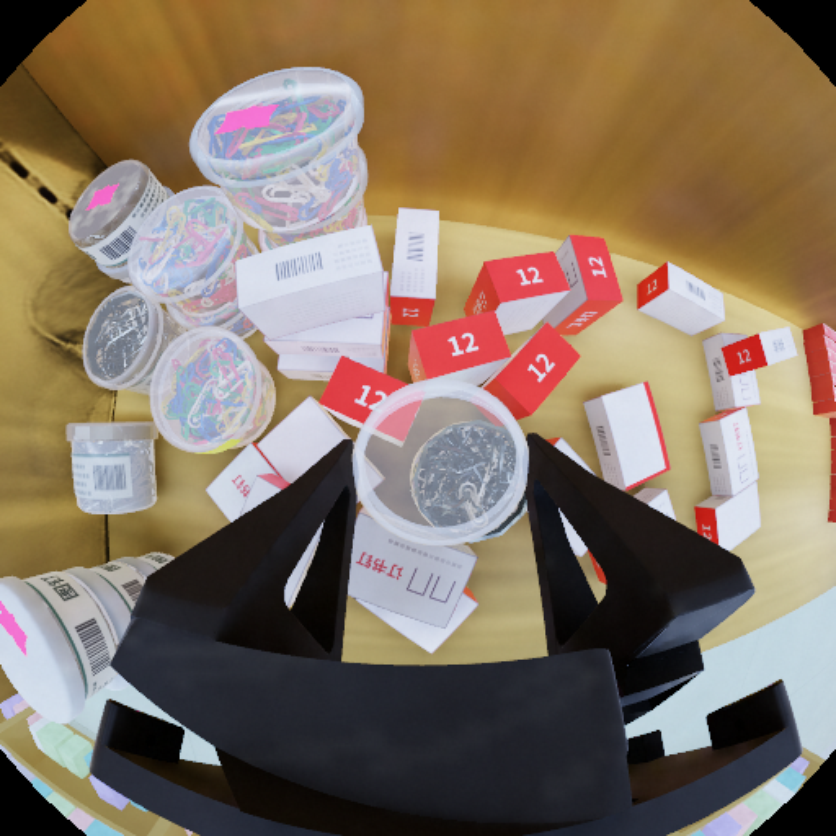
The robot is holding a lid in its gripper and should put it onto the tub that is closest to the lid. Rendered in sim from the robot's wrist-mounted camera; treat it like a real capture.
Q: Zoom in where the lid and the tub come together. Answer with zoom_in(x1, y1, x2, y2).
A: zoom_in(300, 230, 700, 630)
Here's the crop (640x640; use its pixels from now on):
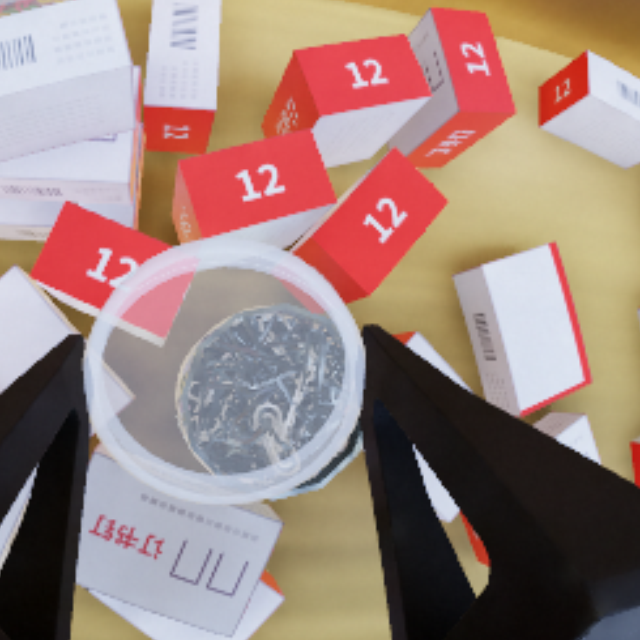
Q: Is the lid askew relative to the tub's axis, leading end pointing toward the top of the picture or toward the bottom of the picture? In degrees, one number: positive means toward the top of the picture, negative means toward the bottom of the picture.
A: 23
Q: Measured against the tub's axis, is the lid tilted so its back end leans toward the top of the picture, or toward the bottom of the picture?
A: Down
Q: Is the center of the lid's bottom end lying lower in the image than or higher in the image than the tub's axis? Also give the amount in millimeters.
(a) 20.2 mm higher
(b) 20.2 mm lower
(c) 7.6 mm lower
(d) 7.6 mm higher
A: d
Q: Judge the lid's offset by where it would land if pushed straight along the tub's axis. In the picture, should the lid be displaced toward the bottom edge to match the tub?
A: Yes
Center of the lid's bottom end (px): [224, 372]
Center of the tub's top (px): [280, 402]
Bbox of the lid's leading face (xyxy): [89, 238, 357, 484]
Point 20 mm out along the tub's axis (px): [300, 407]
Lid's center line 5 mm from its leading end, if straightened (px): [227, 373]
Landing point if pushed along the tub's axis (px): [212, 372]
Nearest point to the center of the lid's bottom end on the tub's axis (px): [305, 408]
